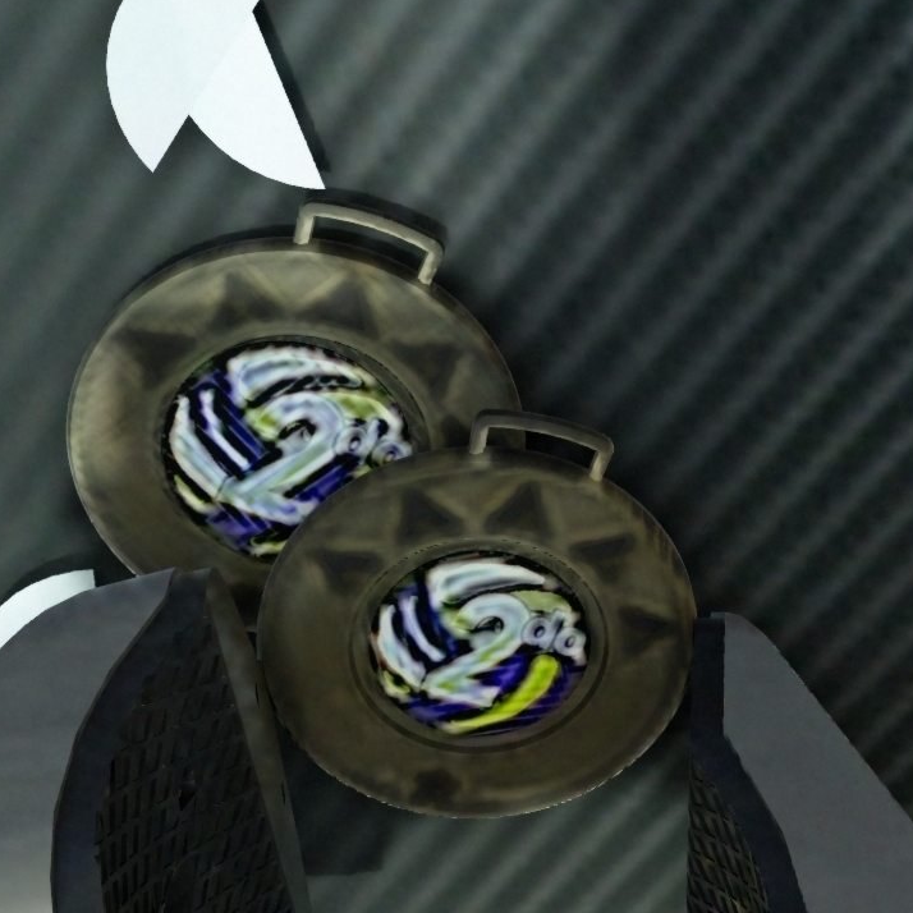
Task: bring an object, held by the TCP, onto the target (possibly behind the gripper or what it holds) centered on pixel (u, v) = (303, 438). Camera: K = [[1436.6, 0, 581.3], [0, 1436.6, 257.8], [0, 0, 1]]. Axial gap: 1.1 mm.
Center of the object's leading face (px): (484, 618)
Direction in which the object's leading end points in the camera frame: [-0.06, -0.37, 0.93]
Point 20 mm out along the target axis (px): (265, 583)
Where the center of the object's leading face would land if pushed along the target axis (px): (484, 610)

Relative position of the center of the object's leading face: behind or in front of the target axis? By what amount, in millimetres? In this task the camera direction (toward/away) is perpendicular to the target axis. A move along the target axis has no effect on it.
15.1 mm behind

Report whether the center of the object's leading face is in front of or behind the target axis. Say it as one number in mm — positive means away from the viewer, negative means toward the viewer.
15.1

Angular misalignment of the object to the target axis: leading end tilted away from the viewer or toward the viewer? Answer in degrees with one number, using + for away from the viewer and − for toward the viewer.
1.2

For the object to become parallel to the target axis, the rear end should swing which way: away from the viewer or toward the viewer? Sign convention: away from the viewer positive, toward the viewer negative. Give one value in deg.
1.2

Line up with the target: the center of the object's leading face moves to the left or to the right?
Left

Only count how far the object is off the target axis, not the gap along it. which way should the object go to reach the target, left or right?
left
